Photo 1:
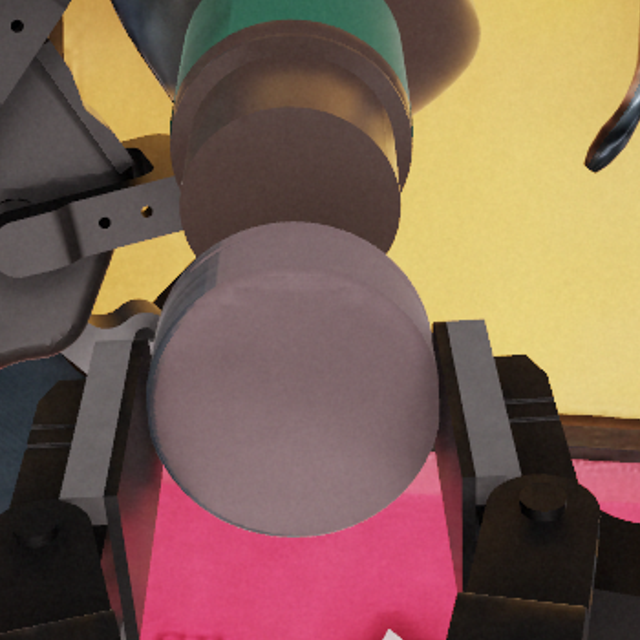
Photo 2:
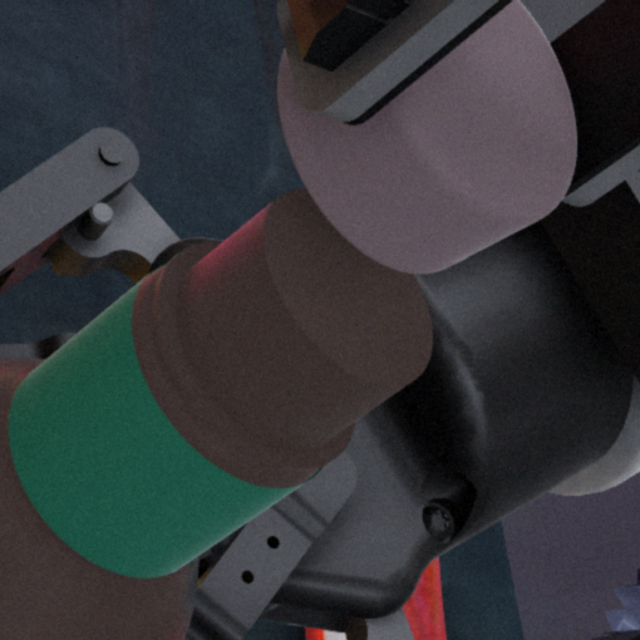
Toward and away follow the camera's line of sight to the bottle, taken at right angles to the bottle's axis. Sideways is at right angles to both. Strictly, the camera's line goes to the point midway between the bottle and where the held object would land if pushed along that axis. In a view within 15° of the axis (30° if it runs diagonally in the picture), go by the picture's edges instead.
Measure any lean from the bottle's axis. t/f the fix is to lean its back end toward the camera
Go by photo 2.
false

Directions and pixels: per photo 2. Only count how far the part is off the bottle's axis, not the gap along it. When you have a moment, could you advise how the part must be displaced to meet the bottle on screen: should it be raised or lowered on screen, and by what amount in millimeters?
Lowered, 13.0 mm

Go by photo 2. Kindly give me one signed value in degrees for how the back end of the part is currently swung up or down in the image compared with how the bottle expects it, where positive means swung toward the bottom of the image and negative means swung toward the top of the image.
+8°

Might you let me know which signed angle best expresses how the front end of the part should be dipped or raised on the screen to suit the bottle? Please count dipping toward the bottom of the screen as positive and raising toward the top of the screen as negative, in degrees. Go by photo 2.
+8°

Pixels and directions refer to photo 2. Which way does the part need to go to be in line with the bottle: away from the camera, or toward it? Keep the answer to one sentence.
It needs to go toward the camera.

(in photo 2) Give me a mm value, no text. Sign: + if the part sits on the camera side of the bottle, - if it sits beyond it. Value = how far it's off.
-10.9

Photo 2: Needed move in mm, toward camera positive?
10.9 mm
